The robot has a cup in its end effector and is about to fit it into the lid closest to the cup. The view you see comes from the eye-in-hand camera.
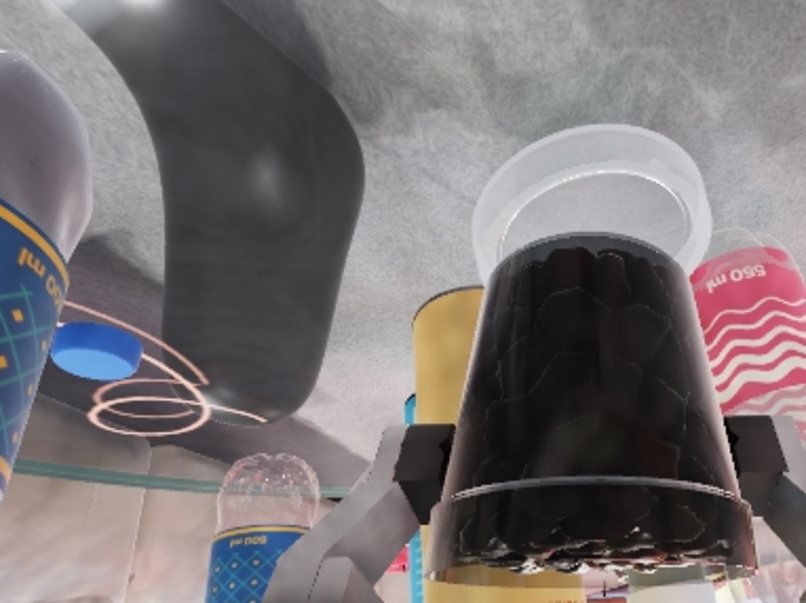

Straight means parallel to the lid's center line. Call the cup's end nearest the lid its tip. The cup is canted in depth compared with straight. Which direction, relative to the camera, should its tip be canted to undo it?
Away from the camera
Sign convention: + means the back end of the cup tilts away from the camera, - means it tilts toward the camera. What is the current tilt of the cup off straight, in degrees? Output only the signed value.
+2
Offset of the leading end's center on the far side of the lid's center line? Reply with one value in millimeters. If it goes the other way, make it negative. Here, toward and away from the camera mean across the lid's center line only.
-14.8
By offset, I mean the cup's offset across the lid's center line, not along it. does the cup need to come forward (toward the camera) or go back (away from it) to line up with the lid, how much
back, 14.8 mm
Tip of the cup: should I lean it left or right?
Left.
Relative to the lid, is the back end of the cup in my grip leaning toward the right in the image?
No
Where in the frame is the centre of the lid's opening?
(596, 259)
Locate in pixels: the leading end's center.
(587, 299)
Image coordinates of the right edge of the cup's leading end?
(690, 289)
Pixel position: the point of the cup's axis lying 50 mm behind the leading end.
(590, 496)
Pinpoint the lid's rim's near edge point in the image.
(579, 177)
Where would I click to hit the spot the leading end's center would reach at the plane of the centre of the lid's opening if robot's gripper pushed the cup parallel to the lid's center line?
(572, 227)
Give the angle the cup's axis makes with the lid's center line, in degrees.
10°
